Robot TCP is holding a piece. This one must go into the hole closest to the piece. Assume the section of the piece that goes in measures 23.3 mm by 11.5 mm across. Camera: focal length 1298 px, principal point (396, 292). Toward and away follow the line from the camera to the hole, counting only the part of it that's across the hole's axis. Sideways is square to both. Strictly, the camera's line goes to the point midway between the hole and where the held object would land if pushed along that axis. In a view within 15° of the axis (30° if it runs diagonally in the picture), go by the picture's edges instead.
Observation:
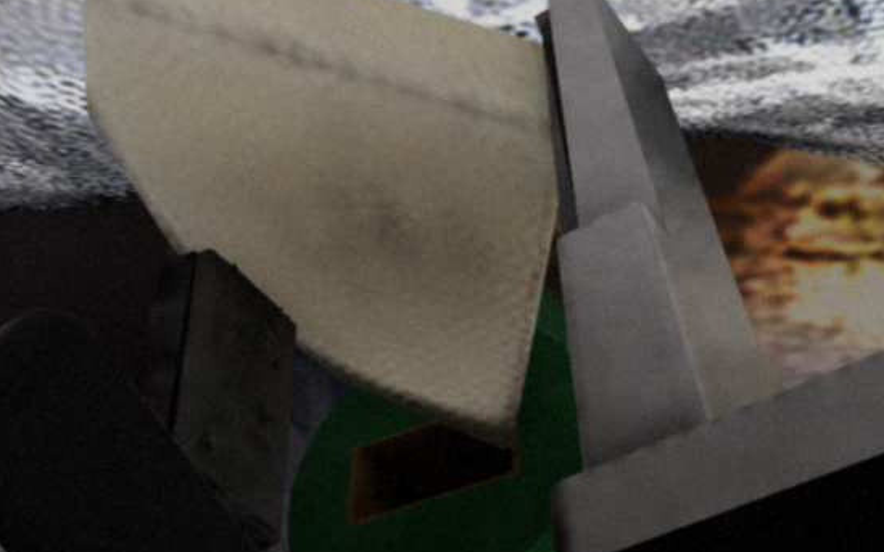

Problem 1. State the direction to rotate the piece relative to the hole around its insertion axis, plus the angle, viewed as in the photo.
counterclockwise, 9°

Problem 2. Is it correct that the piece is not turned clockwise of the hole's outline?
No

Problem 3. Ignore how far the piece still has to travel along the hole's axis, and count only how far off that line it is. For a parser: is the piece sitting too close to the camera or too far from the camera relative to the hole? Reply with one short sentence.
It is too close to the camera.

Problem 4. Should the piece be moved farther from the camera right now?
Yes
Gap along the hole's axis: 4 mm
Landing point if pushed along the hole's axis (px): (527, 428)

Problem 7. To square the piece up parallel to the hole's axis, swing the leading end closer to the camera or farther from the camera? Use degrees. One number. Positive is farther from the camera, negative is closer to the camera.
0
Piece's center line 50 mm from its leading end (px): (291, 148)
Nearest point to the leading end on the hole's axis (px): (416, 443)
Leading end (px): (512, 411)

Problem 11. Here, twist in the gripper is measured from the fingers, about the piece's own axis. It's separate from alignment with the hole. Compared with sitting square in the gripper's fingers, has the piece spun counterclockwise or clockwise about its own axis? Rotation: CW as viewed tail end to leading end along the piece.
Clockwise
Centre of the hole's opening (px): (431, 459)
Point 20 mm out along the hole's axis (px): (350, 374)
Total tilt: 0°
